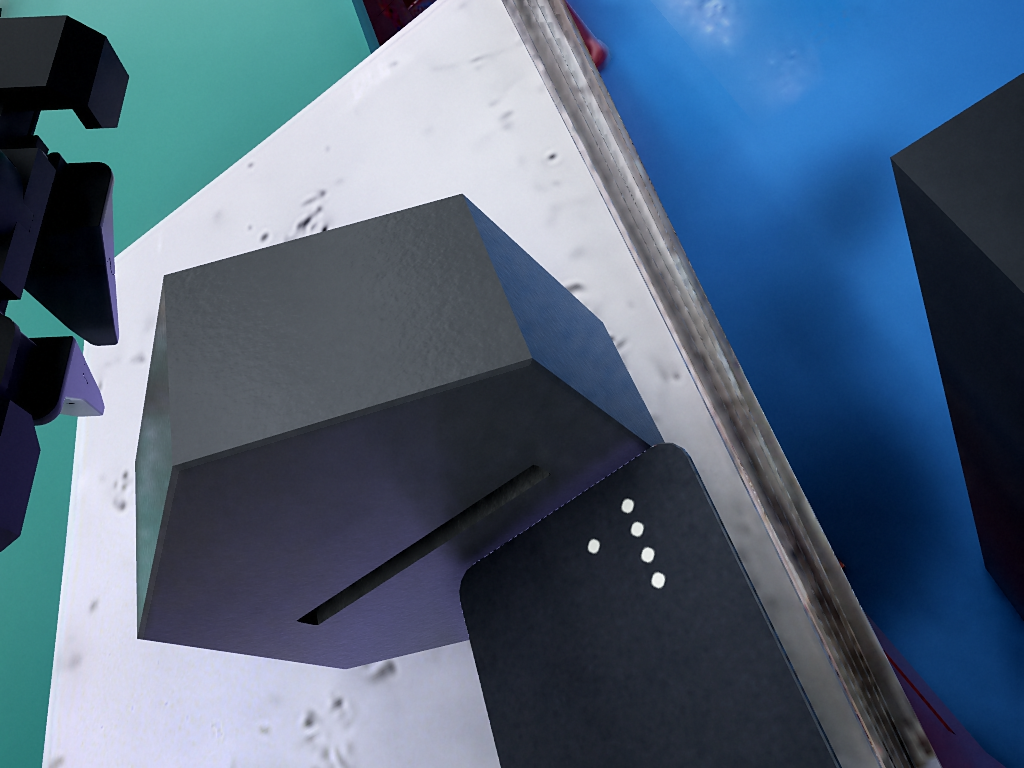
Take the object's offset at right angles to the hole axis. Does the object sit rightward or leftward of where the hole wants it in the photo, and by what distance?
Rightward, 34.9 mm
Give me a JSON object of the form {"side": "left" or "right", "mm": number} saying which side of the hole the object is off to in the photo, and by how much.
{"side": "right", "mm": 34.9}
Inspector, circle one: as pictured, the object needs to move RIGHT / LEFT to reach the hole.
Left
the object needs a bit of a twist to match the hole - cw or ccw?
cw
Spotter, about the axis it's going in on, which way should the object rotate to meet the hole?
Clockwise
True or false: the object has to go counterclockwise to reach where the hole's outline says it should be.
False.
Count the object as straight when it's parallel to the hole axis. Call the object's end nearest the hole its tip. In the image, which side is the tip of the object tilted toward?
Right
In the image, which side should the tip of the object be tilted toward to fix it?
Left
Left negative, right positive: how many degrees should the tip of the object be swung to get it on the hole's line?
-2°
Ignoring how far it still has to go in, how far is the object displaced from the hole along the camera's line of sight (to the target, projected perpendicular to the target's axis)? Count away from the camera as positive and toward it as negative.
-0.9 mm
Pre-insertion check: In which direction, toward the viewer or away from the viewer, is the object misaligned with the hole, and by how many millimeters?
Toward the viewer, 0.9 mm
